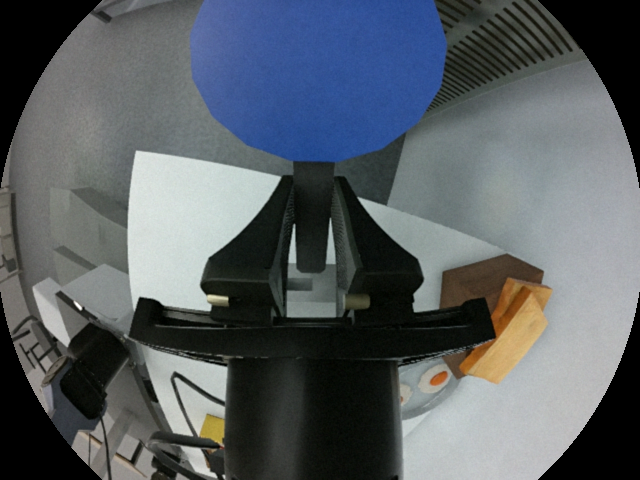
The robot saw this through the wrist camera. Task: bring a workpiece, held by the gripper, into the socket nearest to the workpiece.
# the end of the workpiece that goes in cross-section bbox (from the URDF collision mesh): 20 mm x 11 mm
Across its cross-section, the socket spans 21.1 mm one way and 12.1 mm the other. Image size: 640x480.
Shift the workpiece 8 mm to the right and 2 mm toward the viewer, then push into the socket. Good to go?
Not yet. That move goes the wrong way. Swing the workpiece's back end 4° toward the viewer, pivoting on its leading end. Shift the workpiece 8 mm to the left and 2 mm toward the viewer. Then push it straight in.
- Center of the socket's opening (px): x=299, y=284
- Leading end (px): x=310, y=270
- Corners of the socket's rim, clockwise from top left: x=286, y=277, x=313, y=278, x=313, y=291, x=285, y=290
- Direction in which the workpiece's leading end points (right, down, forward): [-0.04, 0.75, 0.66]
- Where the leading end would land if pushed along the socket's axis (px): x=310, y=282
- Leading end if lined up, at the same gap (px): x=299, y=272
